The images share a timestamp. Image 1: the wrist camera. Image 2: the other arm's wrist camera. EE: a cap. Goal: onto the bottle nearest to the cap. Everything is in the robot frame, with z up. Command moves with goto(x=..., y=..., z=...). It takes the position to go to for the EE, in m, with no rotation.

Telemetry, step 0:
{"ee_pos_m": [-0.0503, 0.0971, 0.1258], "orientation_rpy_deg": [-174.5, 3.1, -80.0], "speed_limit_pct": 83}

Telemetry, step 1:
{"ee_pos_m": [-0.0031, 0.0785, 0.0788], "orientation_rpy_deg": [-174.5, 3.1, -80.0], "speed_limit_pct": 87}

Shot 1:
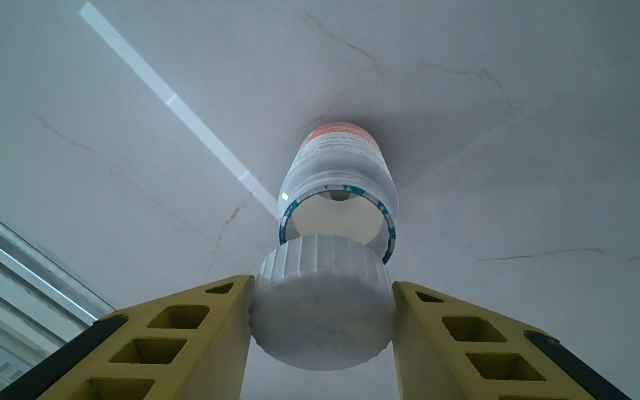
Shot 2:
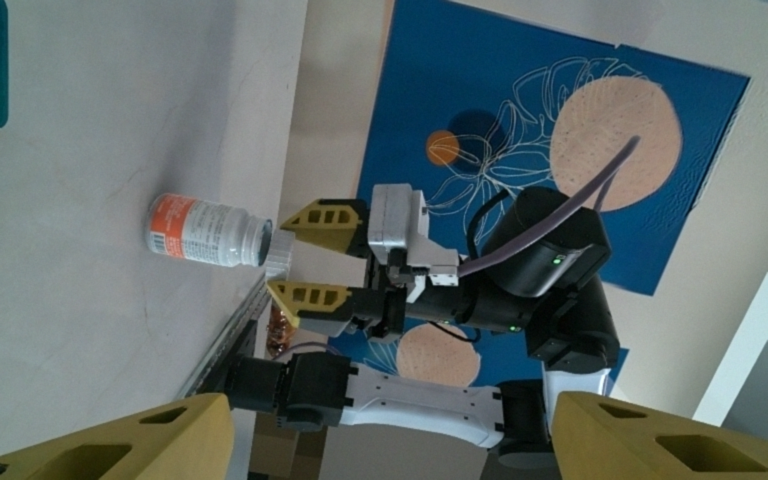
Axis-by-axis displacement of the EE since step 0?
[0.0472, -0.0186, -0.0470]
